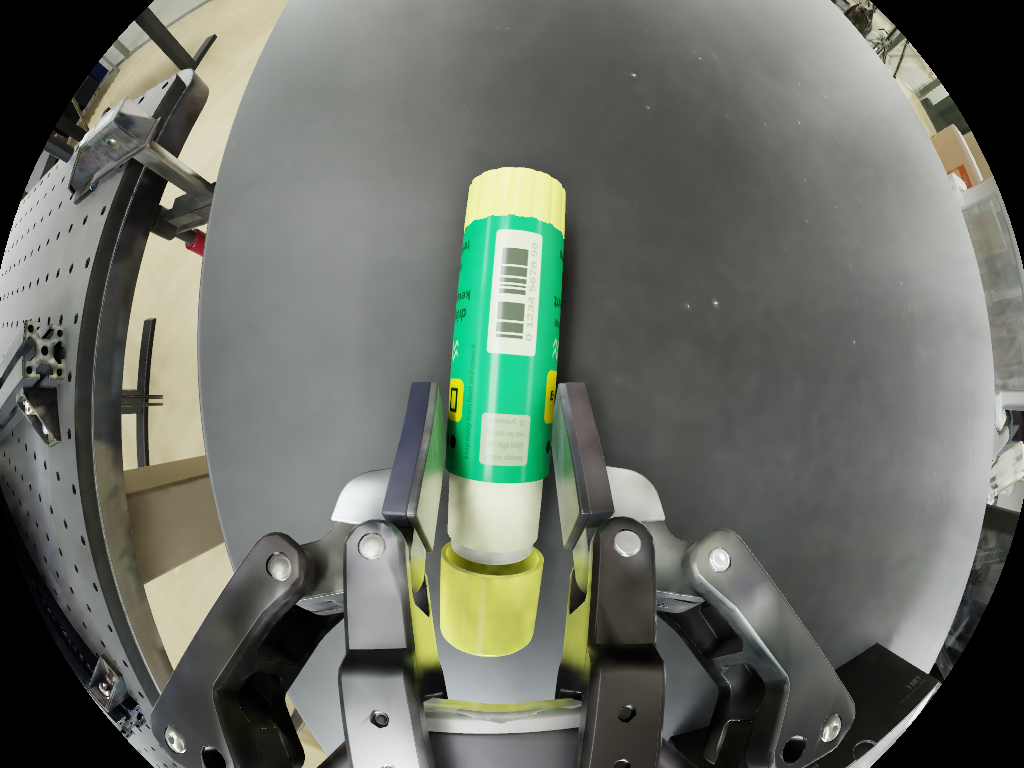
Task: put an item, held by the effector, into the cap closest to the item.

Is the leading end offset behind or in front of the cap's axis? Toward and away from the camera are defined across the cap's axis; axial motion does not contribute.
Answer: behind
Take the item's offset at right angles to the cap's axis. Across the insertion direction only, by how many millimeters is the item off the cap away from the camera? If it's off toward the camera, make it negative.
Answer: +2.5 mm
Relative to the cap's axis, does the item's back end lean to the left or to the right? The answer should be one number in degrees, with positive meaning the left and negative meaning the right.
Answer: 1
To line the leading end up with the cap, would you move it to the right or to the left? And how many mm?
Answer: 0.4 mm right
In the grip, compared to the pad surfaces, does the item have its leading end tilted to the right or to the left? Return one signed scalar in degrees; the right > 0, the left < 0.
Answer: -4
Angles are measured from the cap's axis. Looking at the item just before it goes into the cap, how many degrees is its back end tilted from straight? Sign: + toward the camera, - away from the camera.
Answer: +2°
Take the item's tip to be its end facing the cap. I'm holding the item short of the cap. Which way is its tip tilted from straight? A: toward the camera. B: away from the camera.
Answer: B
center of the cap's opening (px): (492, 554)
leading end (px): (491, 547)
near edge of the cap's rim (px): (490, 575)
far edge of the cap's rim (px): (493, 537)
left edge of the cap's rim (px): (446, 549)
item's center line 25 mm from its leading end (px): (496, 469)
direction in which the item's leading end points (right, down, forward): [-0.07, 1.00, 0.00]
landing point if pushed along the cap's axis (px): (491, 550)
